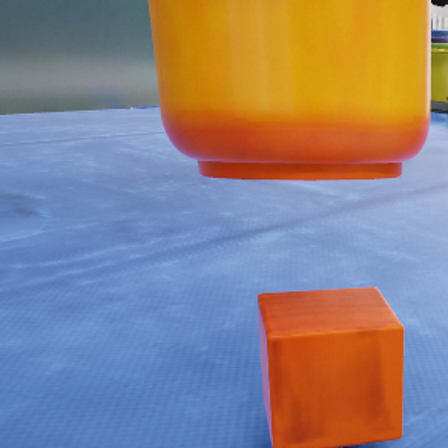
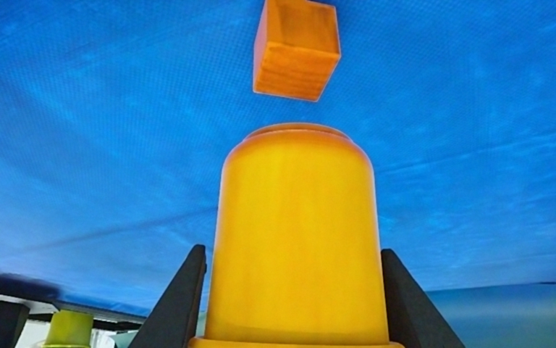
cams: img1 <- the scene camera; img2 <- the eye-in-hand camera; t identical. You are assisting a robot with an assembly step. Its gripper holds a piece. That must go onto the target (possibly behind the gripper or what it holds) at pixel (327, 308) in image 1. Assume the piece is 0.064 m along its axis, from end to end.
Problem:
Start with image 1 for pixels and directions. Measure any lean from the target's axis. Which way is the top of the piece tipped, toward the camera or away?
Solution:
away

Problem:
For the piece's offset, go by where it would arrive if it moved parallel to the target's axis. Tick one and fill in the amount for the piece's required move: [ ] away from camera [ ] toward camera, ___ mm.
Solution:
Toward camera, 8 mm

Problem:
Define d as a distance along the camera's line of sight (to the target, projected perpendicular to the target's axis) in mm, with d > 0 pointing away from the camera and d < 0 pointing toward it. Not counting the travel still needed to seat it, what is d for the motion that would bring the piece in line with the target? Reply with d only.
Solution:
-8

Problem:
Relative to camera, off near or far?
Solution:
Far

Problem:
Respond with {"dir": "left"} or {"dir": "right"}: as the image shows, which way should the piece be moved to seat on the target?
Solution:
{"dir": "right"}
